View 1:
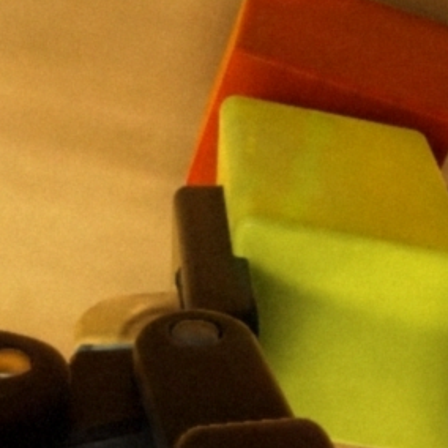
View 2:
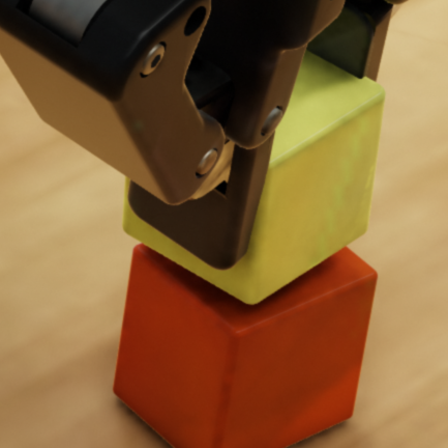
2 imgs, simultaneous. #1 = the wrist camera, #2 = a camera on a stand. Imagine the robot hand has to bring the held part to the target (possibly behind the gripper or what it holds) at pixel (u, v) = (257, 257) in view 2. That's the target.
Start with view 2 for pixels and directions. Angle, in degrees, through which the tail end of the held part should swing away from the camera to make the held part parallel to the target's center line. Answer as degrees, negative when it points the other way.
10
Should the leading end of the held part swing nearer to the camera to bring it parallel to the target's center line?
Yes
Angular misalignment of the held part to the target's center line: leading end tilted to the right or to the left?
Right
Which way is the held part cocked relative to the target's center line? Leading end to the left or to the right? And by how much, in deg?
3° right
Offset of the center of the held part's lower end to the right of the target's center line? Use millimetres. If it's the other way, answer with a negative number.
-3
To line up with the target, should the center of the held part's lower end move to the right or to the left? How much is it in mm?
3 mm right
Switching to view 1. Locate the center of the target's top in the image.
(313, 168)
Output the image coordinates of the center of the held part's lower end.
(316, 203)
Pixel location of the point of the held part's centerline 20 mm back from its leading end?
(335, 281)
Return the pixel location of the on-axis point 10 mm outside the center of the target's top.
(309, 204)
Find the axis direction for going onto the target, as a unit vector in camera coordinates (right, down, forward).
[0.20, -0.47, 0.86]
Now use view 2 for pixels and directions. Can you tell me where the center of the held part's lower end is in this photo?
(245, 230)
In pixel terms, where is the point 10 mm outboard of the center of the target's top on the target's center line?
(264, 211)
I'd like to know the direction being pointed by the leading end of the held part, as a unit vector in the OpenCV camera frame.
[-0.11, 0.69, 0.72]
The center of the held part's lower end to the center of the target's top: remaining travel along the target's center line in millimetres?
5 mm
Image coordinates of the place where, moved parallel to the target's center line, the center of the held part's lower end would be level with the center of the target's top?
(241, 253)
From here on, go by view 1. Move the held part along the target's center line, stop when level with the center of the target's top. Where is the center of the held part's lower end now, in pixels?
(318, 185)
